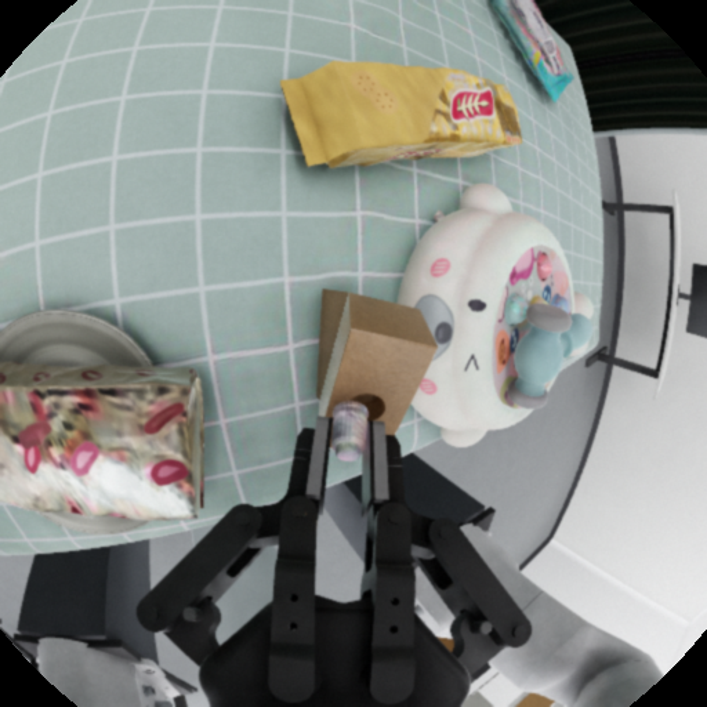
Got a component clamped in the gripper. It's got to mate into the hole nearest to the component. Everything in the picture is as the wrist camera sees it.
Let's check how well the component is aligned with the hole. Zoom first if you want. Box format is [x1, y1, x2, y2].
[270, 360, 410, 500]
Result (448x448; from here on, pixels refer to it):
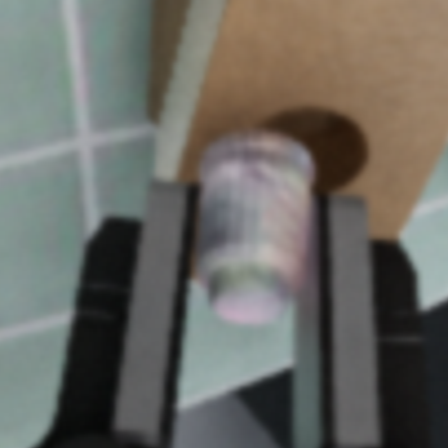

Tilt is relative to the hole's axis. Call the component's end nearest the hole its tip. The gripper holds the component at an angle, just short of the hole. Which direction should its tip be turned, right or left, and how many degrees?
Left, 4 degrees

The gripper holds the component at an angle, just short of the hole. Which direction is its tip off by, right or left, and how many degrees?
Right, 4 degrees

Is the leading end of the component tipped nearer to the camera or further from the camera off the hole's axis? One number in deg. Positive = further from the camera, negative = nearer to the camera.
-4

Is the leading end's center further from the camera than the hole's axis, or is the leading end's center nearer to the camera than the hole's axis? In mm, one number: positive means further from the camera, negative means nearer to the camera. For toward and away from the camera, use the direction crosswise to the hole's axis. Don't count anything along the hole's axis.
-1.6

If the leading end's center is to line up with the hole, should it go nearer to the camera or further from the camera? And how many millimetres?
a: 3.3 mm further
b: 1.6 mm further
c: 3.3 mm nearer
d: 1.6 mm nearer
b
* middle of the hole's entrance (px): (305, 154)
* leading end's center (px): (256, 164)
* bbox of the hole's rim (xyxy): [242, 107, 368, 198]
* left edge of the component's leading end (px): (200, 164)
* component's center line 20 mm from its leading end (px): (249, 279)
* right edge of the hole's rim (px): (368, 150)
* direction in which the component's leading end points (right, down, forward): [0.04, -0.62, 0.78]
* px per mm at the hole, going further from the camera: 4.8
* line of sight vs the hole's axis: 44 deg
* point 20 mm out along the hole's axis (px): (314, 258)
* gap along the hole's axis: 3.1 mm
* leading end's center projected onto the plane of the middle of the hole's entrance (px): (256, 150)
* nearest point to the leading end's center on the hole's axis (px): (306, 169)
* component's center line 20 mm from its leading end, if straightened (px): (261, 272)
